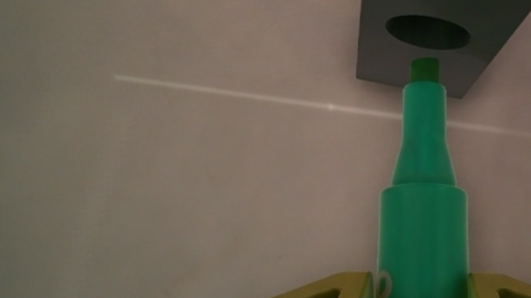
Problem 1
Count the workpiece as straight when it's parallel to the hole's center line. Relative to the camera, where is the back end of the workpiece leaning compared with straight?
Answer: Toward the camera
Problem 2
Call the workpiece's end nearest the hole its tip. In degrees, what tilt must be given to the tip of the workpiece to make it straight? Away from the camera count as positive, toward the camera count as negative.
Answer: -7°
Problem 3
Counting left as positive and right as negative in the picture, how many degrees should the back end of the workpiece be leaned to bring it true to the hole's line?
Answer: 8°
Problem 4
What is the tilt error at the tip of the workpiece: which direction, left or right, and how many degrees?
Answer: Left, 8°
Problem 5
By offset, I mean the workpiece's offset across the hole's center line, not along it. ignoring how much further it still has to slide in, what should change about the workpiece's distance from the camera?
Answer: make it closer
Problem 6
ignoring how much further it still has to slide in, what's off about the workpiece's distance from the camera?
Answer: it's too far
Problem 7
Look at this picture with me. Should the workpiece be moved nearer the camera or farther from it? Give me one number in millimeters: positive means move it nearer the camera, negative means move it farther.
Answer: +3 mm
